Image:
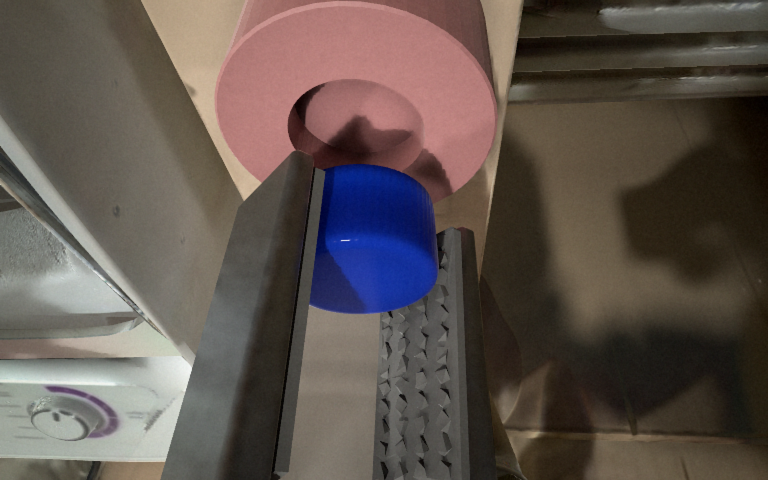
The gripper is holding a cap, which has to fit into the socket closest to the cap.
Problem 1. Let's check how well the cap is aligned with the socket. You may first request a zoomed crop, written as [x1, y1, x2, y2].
[210, 0, 590, 380]
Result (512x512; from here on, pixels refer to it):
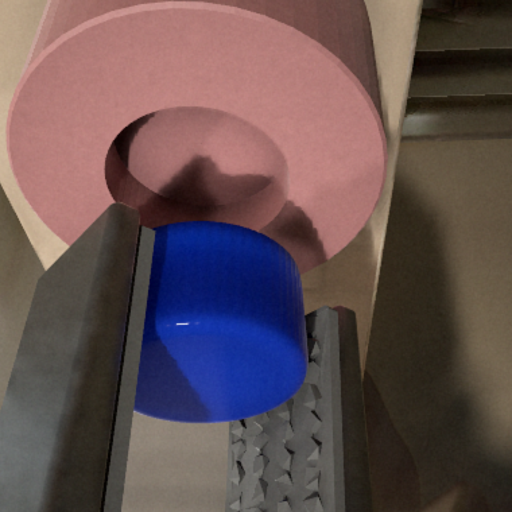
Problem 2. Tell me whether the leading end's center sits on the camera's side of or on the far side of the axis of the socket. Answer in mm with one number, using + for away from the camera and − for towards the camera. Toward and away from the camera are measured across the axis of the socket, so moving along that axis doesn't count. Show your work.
Leading end at (202, 288), socket at (197, 183)
Gap along the axis ≈ 21.2 mm
Pushed straight in, it lands at (210, 192)
Its miss has a component of 7.8 px away from the camera
Scale that way ≈ 4.15 px/mm
Offset = 7.8 / 4.15 = 1.9 mm
Answer: 1.9
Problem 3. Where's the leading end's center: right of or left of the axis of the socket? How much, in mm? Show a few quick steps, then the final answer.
Leading end at (202, 288), socket at (197, 183)
Gap along the axis ≈ 21.2 mm
Pushed straight in, it lands at (210, 192)
Its miss has a component of 13.6 px right
Scale that way ≈ 5.72 px/mm
Offset = 13.6 / 5.72 = 2.4 mm
Answer: 2.4 mm right
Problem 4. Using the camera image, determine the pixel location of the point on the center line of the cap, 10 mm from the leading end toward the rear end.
(201, 341)
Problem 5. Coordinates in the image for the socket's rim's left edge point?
(104, 173)
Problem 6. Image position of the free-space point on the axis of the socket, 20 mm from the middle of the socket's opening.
(188, 273)
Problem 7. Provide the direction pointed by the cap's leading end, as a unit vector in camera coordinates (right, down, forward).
[-0.03, -0.83, 0.55]
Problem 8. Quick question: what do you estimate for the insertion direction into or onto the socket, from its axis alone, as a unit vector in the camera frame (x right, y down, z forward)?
[0.04, -0.83, 0.56]
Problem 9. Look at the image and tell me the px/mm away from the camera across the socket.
4.2
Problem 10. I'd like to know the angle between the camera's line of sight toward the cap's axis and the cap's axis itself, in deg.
53
